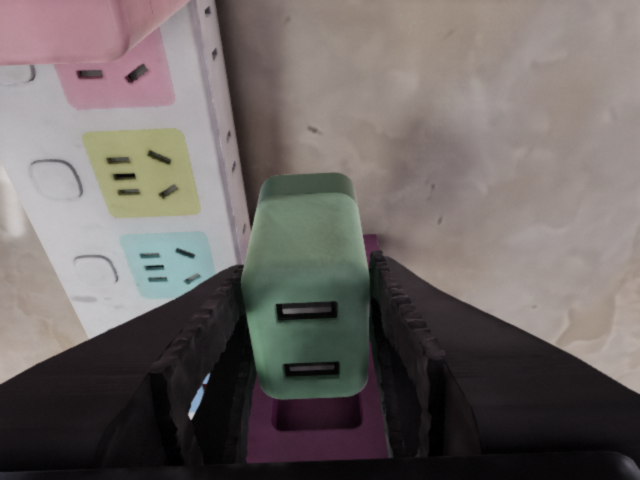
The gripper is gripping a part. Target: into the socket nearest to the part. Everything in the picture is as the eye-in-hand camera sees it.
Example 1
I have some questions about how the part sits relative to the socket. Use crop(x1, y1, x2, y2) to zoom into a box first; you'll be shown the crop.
crop(110, 80, 500, 470)
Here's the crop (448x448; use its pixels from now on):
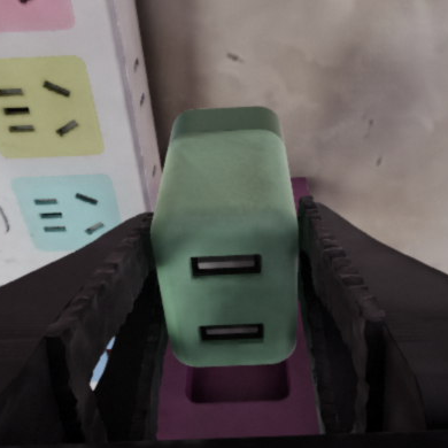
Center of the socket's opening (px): (237, 329)
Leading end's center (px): (234, 295)
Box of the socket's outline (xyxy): [184, 270, 292, 403]
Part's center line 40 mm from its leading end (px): (224, 156)
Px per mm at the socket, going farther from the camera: 2.8
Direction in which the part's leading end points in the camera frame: [0.05, 0.84, 0.54]
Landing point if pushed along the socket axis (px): (239, 358)
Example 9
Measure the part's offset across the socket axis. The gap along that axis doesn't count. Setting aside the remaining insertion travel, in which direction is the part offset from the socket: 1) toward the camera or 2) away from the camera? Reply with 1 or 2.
1
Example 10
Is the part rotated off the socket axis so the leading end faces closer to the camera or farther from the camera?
Closer
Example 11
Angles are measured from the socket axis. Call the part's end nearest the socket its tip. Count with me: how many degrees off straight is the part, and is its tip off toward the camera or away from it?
4 degrees, toward the camera.
